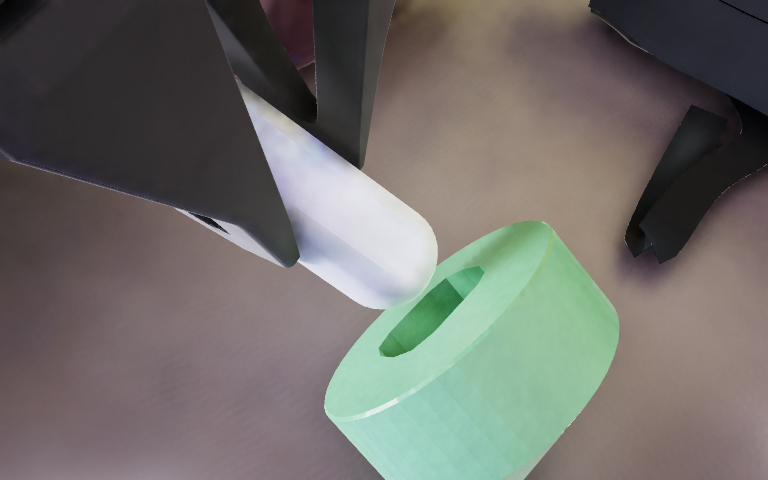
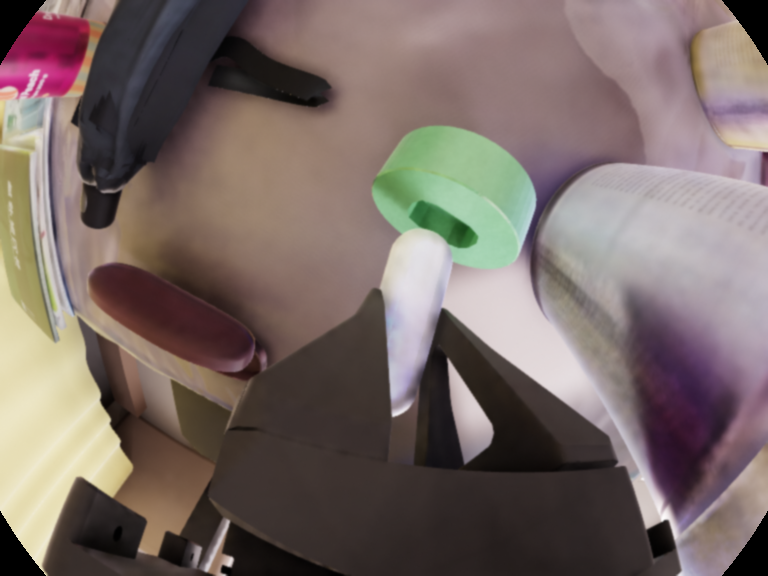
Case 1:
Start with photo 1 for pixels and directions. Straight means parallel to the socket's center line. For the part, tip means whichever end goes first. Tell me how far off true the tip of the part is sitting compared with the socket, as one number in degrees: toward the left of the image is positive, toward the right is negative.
-14.0°
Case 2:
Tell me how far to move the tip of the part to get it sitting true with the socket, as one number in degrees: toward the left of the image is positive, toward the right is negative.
14.0°
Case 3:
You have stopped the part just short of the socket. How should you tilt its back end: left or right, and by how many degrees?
Right, 14.0°
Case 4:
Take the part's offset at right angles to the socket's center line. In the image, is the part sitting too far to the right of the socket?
Yes
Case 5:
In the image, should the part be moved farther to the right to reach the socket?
No
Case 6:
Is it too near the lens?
No
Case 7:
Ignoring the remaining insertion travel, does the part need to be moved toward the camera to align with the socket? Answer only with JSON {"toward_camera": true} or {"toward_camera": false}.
{"toward_camera": true}
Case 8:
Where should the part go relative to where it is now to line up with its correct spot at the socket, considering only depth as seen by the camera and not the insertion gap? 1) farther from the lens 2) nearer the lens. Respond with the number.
2
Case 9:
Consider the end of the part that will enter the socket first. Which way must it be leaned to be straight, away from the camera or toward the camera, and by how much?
Toward the camera, 1.5°
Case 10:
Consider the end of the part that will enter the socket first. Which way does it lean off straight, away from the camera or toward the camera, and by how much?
Away from the camera, 1.5°
